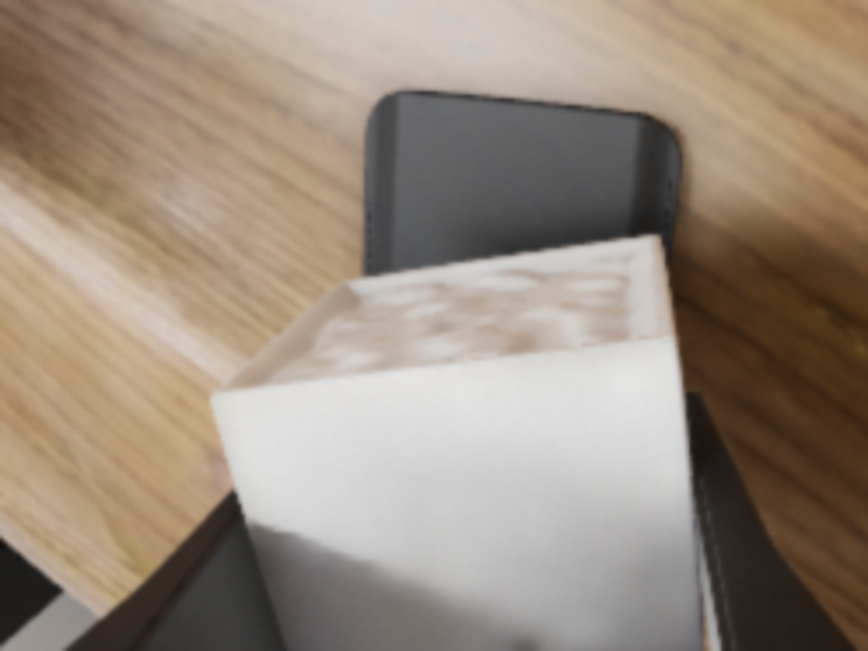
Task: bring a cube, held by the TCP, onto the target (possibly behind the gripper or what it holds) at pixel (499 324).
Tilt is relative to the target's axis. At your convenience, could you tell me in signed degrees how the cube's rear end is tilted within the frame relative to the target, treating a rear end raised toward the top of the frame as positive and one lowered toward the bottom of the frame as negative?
+2°

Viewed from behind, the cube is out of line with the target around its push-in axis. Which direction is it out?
Counterclockwise

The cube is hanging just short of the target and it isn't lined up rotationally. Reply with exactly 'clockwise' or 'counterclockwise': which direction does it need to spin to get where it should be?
clockwise

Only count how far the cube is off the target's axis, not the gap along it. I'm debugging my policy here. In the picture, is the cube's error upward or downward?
Downward

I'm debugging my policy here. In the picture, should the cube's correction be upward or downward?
Upward

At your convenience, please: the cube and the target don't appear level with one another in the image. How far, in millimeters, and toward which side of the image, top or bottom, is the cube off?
Toward the bottom, 2 mm

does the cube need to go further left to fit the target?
yes

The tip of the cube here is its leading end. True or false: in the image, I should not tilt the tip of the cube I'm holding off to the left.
True
